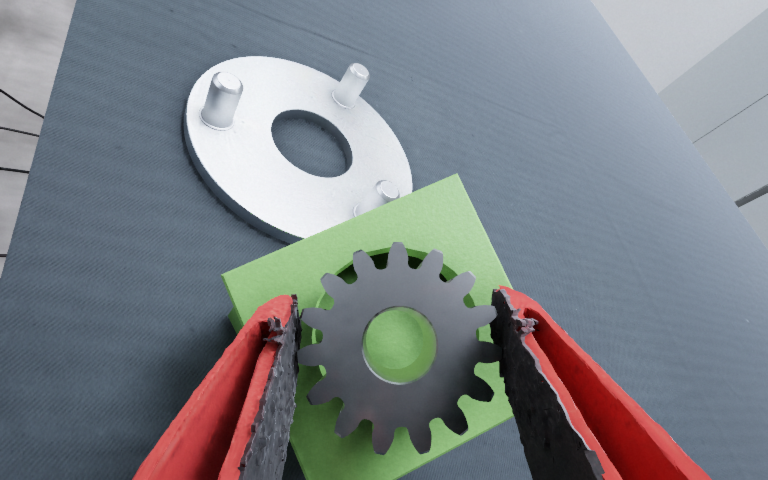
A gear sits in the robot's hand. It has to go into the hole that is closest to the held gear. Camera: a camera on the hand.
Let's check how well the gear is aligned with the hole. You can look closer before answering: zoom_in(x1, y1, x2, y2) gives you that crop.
zoom_in(260, 190, 550, 480)
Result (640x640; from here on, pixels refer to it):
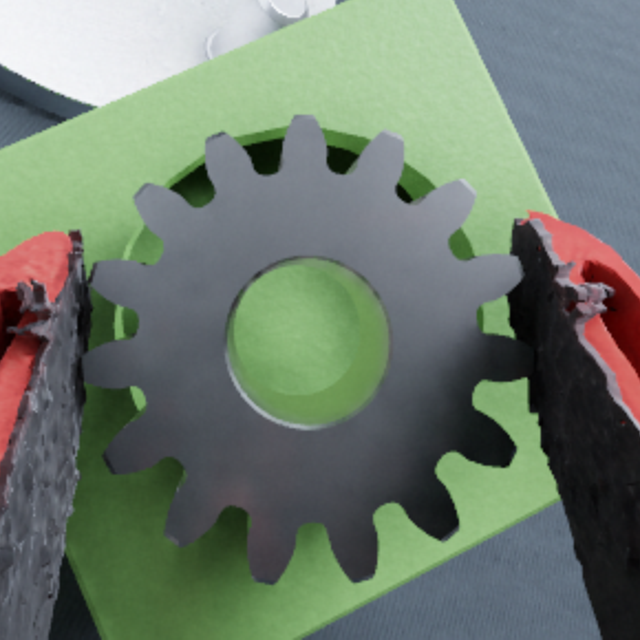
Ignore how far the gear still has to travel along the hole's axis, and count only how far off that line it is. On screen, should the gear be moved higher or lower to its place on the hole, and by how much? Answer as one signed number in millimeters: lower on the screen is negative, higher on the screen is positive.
+2 mm
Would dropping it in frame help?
No
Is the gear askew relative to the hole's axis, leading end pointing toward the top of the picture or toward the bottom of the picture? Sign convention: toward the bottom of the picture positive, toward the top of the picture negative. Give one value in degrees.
+3
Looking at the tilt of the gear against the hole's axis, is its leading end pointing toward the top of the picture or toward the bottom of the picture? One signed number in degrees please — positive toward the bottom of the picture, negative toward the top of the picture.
+3
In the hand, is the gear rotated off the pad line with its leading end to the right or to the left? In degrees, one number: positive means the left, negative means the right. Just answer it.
0
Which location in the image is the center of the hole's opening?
x=302, y=309
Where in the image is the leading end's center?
x=297, y=329
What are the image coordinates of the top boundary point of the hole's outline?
x=301, y=124
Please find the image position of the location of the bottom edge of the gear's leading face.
x=298, y=520
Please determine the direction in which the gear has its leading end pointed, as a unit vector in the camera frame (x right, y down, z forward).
[-0.02, 0.19, 0.98]
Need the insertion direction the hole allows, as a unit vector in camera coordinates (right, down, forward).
[-0.10, 0.14, 0.99]
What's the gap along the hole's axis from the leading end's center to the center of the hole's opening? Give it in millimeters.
Unclear when looking along the axis: probably 0 to 13 mm. A look from the side would help.
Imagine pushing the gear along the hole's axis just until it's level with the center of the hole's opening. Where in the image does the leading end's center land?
x=289, y=323
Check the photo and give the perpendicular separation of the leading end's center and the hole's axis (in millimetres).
2 mm
